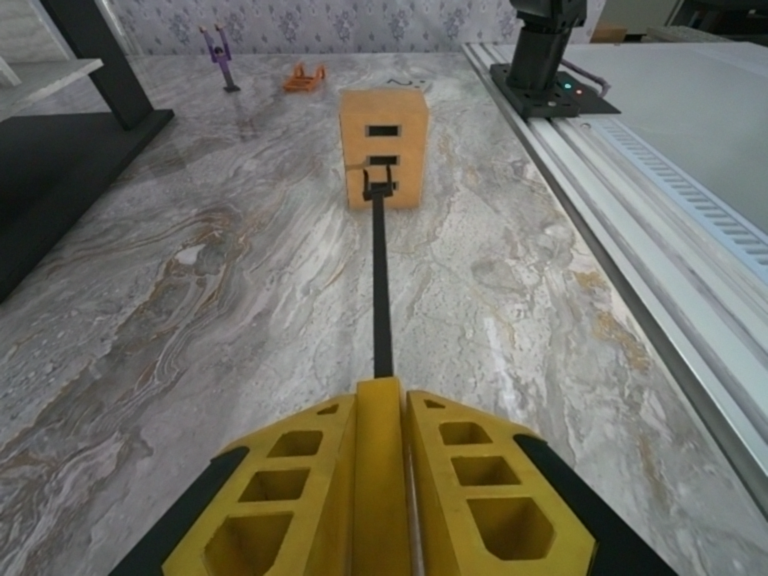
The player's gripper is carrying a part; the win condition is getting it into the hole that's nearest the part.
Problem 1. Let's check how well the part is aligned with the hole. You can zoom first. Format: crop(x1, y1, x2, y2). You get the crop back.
crop(330, 120, 440, 230)
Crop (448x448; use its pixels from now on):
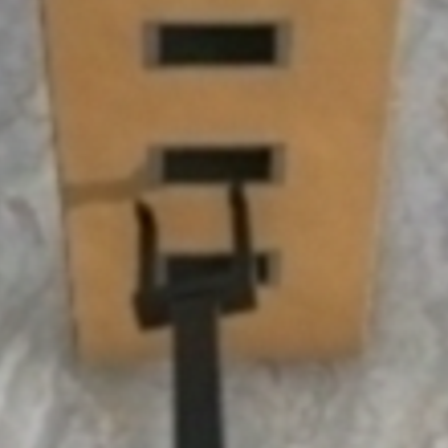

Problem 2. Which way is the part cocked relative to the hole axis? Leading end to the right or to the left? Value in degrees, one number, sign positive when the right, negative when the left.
0

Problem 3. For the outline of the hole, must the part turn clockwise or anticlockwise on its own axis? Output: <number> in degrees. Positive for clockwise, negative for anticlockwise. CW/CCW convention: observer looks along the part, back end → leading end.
11

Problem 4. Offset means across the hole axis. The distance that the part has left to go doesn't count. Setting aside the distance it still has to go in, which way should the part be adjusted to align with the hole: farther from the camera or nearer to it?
Nearer

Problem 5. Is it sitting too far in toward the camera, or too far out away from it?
Too far out away from it

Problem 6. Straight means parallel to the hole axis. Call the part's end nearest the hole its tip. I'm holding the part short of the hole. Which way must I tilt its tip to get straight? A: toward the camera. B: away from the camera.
A

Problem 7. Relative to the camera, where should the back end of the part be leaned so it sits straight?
Away from the camera
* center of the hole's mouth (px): (216, 165)
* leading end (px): (192, 204)
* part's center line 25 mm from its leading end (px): (194, 277)
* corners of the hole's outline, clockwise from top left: (160, 148), (273, 146), (271, 182), (161, 183)
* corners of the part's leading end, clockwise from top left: (134, 199), (243, 176), (249, 208), (142, 230)
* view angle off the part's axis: 26°
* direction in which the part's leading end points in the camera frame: [-0.03, -0.75, 0.67]
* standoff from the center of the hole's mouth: 11.1 mm
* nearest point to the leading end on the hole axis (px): (218, 195)
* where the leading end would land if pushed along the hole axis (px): (191, 173)
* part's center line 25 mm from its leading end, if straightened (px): (195, 281)
